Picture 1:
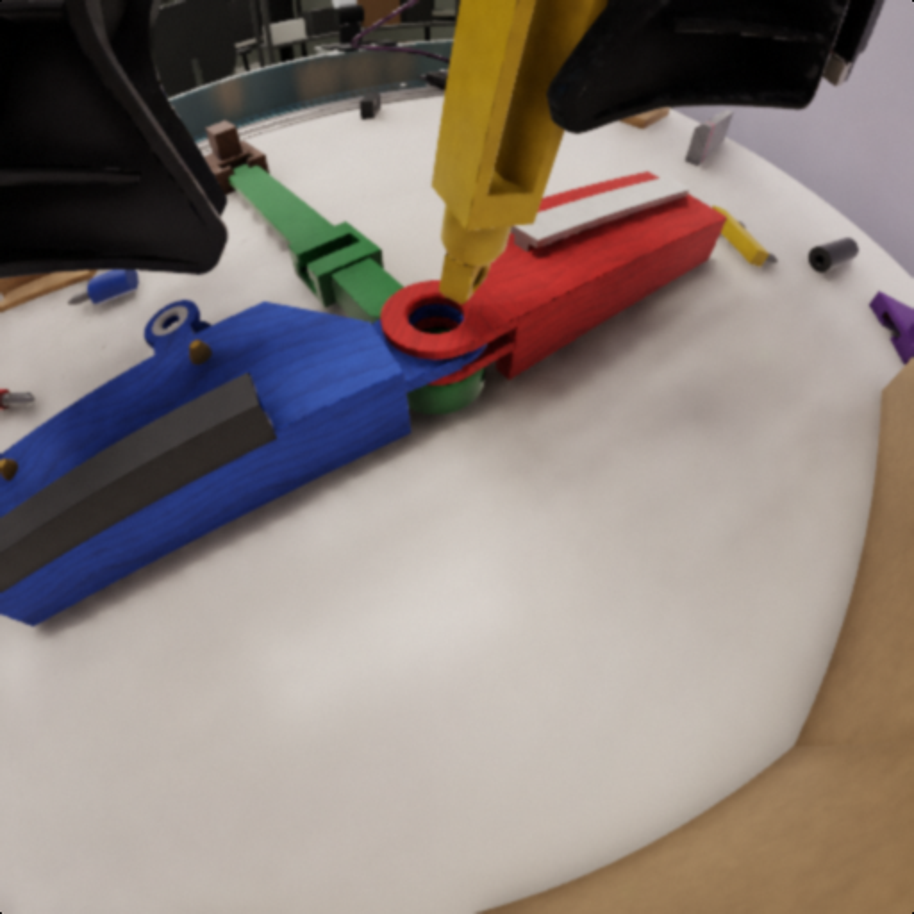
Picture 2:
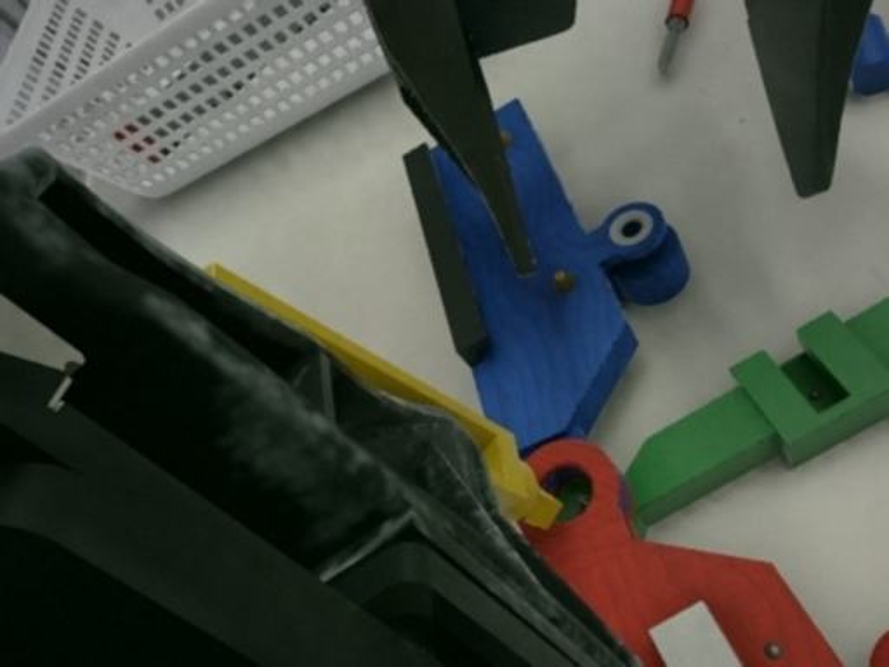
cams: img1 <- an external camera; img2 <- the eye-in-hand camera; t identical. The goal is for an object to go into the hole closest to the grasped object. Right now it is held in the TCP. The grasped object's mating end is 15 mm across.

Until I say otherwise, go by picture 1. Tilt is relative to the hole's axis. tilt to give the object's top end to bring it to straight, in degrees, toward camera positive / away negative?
-4°
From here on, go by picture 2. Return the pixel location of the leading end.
x=541, y=505
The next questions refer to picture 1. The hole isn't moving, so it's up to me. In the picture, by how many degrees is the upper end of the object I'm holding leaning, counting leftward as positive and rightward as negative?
-7°
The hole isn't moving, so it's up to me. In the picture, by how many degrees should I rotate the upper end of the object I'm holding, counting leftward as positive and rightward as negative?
7°
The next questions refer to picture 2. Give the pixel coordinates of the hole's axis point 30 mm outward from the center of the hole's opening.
x=524, y=454
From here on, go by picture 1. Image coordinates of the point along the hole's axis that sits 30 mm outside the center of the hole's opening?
x=434, y=232
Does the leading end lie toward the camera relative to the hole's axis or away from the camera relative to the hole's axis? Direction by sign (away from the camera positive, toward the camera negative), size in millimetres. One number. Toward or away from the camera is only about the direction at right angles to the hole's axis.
-1.4
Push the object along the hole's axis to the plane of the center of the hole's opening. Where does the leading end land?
x=461, y=315
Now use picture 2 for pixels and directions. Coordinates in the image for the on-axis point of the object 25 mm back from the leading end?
x=498, y=486
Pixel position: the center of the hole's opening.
x=563, y=491
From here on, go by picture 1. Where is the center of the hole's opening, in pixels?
x=435, y=312
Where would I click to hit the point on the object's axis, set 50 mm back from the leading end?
x=496, y=140
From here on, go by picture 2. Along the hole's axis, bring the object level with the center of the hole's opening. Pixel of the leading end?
x=553, y=516
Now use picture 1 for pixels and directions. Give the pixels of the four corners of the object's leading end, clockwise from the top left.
x=461, y=274, x=482, y=283, x=462, y=307, x=440, y=297
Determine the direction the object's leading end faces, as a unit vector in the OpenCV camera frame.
[-0.15, 0.44, 0.89]
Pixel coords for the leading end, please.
x=462, y=290
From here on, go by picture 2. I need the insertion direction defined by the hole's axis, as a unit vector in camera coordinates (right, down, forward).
[0.47, 0.50, 0.72]
